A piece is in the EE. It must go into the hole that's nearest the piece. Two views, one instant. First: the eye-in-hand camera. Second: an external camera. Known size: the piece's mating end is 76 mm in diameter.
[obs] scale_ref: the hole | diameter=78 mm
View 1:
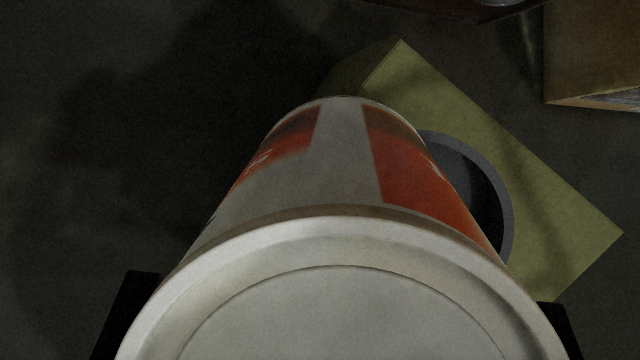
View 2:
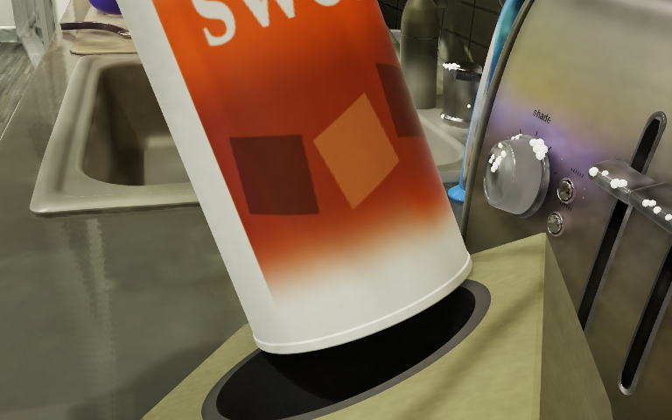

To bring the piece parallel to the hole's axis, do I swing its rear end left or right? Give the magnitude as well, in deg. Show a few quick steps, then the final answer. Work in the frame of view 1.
Leading end at (342, 186)
50 mm back along its center line: (342, 220)
If it were straight, that would be at (337, 223)
The difference has a component of 4.5 px right
At about 2.9 px/mm, that's 4.5 / 2.9 = 1.6 mm
Its rear end leans asin(1.6 / 50) = 2° that way, so its leading end points left
So: 2° left
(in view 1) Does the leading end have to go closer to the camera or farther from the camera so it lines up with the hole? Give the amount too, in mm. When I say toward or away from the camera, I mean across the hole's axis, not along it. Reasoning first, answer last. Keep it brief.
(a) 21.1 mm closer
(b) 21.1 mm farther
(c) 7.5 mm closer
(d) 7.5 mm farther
View 1: leading end at (342, 186), hole at (409, 230)
View 2: leading end at (362, 298), hole at (344, 344)
Let g be the gap along the axis, d the offset away from view 1's camera, and s the offset to the right in view 1
s ≈ -27.0 mm
In view 1 it looks -23.0 mm out along the axis: 0.32 g + 0.94 d + 0.14 s = -23.0
In view 2 it looks 11.2 mm out along the axis: 0.96 g - 0.09 d - 0.28 s = 11.2
Solving: g = 1.8 mm, d = -21.1 mm
So: b
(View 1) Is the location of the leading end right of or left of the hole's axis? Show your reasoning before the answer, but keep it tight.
Leading end at (342, 186), hole at (409, 230)
Gap along the axis ≈ 1.8 mm
Pushed straight in, it lands at (342, 185)
Its miss has a component of 64.6 px left
Scale that way ≈ 2.39 px/mm
Offset = 64.6 / 2.39 = 27.0 mm
So: left
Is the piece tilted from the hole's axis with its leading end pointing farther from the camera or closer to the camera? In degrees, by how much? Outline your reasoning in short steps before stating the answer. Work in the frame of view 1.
Leading end at (342, 186)
50 mm back along its center line: (342, 220)
If it were straight, that would be at (337, 223)
The difference has a component of 2.2 px closer to the camera
At about 2.78 px/mm, that's 2.2 / 2.78 = 0.8 mm
Its rear end leans asin(0.8 / 50) = 1° that way, so its leading end points farther from the camera
So: 1° farther
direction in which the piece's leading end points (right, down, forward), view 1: [0.03, -0.22, 0.97]
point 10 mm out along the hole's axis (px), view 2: (330, 312)
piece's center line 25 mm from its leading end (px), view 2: (336, 229)
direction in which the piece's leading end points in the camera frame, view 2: [0.35, 0.93, 0.13]
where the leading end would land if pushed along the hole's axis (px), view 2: (364, 303)
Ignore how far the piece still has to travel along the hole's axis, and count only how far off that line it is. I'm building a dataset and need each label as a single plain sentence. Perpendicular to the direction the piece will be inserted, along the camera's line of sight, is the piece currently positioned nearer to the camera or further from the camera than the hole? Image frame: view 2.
It is positioned further from the camera.
